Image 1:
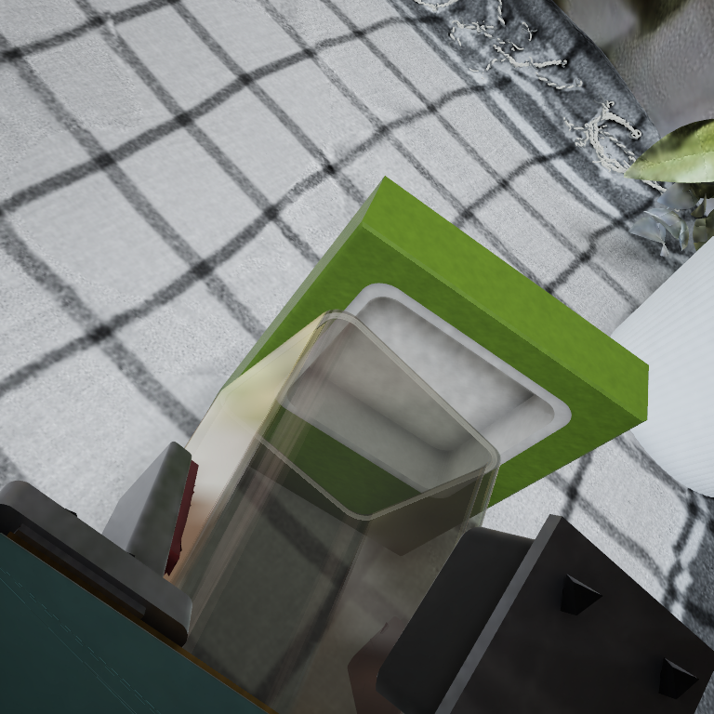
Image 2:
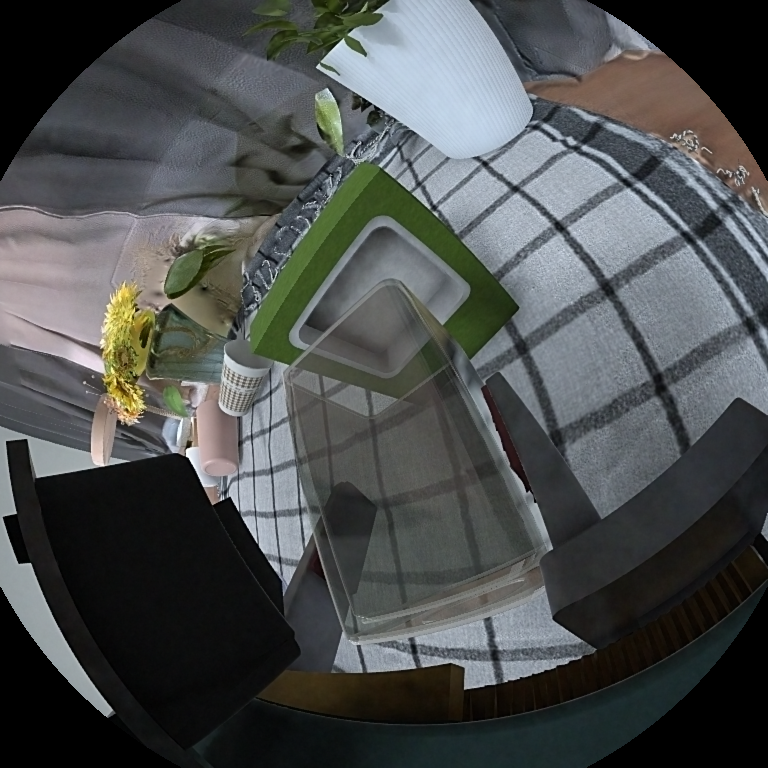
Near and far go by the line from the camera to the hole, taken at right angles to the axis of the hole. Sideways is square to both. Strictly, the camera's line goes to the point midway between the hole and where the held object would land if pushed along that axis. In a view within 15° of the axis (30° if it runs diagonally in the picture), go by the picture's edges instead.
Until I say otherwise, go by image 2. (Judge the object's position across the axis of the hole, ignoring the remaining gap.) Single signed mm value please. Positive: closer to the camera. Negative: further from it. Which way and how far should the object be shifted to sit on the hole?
4.5
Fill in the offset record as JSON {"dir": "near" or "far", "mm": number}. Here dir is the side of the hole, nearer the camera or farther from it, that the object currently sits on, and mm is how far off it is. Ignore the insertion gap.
{"dir": "far", "mm": 4.5}
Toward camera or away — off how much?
4.5 mm away from the camera.
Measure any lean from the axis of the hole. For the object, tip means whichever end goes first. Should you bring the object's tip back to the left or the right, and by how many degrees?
The left, 4°
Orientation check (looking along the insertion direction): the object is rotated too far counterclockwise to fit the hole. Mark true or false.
False
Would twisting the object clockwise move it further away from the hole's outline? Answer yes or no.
Yes
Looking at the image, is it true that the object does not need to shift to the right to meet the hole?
No
